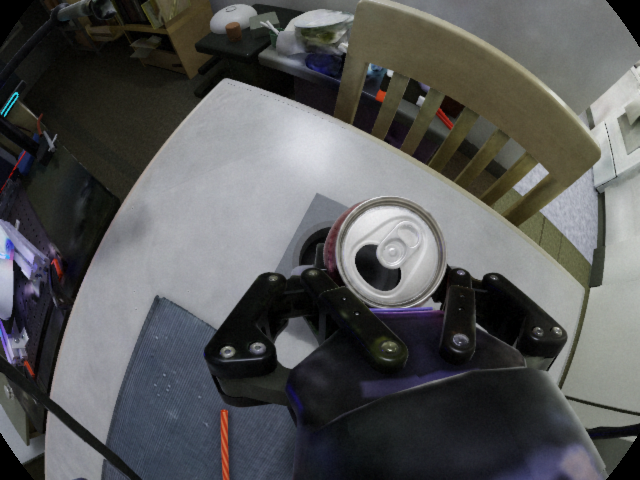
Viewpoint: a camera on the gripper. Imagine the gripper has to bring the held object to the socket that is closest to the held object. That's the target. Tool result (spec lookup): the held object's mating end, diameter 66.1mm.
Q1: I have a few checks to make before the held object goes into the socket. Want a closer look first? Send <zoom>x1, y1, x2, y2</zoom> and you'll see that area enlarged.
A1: <zoom>250, 180, 440, 370</zoom>
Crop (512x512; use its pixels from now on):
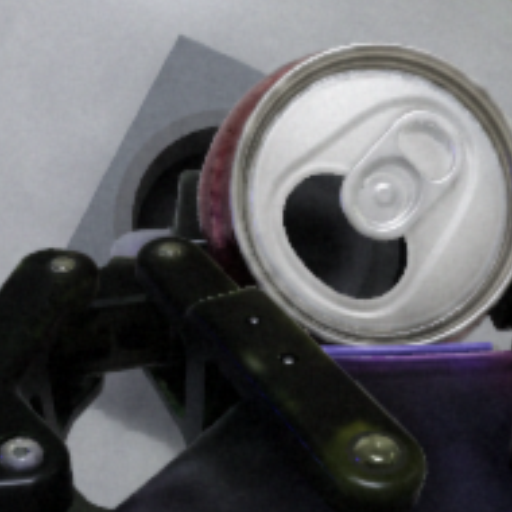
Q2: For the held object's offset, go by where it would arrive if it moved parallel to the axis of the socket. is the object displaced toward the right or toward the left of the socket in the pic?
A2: toward the right
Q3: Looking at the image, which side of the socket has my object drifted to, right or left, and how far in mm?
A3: Right, 25 mm
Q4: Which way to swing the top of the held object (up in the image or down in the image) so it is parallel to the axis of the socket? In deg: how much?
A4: Up, 2°
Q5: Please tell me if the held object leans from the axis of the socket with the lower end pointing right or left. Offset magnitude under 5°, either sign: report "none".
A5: none
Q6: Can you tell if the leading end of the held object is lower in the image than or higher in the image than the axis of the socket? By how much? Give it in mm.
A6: Lower, 11 mm
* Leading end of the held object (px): [303, 249]
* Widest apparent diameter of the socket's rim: 193 px
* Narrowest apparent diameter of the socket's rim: 189 px
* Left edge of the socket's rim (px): [131, 218]
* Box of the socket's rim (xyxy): [132, 125, 323, 316]
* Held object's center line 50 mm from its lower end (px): [326, 234]
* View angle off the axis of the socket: 10°
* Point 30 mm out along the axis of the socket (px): [237, 204]
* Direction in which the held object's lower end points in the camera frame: [0.04, 0.20, 0.98]
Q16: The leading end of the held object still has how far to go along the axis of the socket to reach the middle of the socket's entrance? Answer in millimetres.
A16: Hard to tell from nearly end-on: probably 0 to 7 mm. A look from the side would help.
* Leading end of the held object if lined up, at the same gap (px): [230, 217]
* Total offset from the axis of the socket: 27 mm
